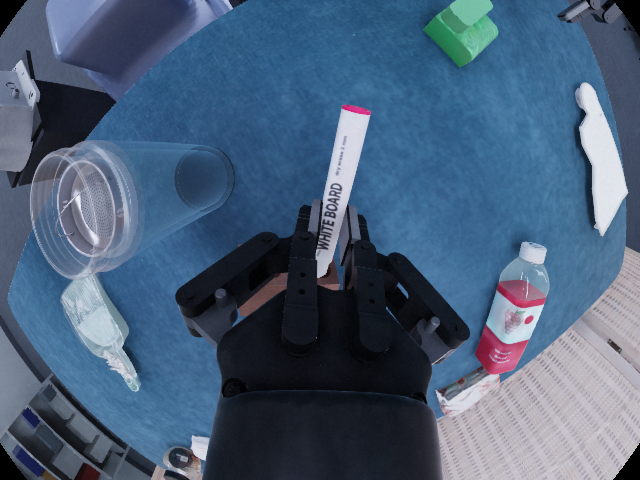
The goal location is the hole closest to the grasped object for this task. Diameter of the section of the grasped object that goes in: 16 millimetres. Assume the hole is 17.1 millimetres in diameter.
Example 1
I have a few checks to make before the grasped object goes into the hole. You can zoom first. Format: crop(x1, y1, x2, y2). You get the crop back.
crop(270, 220, 370, 320)
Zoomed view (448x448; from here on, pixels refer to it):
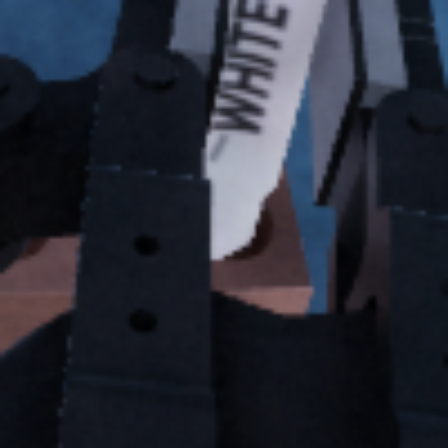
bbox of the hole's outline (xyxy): [181, 187, 274, 260]
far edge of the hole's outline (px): (236, 189)
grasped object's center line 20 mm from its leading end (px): (231, 165)
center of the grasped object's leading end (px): (212, 247)
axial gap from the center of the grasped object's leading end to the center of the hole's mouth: 1.2 mm
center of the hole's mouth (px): (228, 223)
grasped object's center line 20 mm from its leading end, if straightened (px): (229, 173)
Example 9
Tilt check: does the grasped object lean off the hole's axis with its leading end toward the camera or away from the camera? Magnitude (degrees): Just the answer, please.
6 degrees toward
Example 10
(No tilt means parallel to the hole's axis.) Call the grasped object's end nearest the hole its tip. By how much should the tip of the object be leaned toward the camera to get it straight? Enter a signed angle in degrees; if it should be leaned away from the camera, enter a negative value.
-6°
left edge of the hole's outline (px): (182, 212)
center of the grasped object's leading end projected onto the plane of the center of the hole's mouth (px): (211, 251)
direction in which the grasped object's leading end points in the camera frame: [-0.17, 0.77, 0.61]
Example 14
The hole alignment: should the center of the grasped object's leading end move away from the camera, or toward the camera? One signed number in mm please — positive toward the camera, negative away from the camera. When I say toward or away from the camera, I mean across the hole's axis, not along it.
-7.3
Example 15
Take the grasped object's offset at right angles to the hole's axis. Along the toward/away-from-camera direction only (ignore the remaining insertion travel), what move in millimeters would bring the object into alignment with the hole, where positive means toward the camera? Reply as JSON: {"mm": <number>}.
{"mm": -7.3}
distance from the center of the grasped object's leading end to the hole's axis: 7.6 mm
